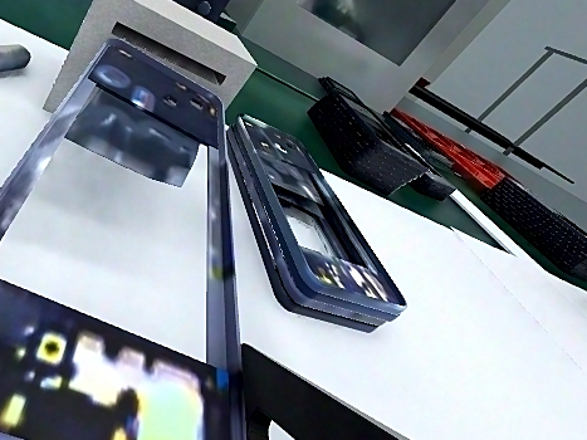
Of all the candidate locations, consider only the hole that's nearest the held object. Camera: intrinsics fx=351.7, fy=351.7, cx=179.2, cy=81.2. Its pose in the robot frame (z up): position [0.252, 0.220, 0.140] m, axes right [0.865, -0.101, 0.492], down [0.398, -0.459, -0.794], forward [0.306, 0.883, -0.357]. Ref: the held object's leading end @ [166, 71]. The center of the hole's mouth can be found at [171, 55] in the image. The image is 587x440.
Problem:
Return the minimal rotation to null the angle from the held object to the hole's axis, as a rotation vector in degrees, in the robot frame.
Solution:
[-5, 0, 9]

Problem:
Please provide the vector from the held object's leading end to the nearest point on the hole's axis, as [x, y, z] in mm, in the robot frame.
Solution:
[1.5, 0.0, 5.6]

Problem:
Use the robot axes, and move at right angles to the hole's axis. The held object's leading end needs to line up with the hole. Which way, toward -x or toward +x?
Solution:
+x

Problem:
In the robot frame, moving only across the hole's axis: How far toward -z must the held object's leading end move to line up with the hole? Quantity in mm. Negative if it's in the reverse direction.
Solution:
-5.6

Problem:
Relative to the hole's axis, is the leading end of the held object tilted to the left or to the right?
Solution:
right

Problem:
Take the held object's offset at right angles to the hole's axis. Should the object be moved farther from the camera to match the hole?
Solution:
No

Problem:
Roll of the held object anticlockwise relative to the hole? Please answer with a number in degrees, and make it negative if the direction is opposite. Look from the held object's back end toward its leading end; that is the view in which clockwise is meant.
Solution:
-1

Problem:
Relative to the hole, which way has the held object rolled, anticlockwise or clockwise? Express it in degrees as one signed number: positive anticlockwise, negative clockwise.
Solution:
-1

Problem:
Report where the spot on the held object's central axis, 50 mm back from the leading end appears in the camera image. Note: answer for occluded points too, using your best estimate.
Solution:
[155, 117]

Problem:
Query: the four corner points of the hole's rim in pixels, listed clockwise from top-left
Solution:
[116, 21], [226, 76], [220, 86], [110, 33]

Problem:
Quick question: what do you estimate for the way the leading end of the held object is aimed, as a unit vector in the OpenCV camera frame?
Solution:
[0.07, -0.46, 0.88]

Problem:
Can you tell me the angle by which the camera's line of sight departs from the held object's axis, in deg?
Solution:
27°

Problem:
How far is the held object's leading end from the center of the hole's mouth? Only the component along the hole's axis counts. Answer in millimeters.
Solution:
12.9 mm

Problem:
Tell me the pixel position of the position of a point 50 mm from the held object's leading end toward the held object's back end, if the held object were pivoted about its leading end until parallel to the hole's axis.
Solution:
[173, 117]

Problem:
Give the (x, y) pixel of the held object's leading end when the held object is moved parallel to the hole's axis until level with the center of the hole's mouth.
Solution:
[165, 62]

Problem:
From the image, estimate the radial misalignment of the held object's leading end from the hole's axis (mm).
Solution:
5.8 mm
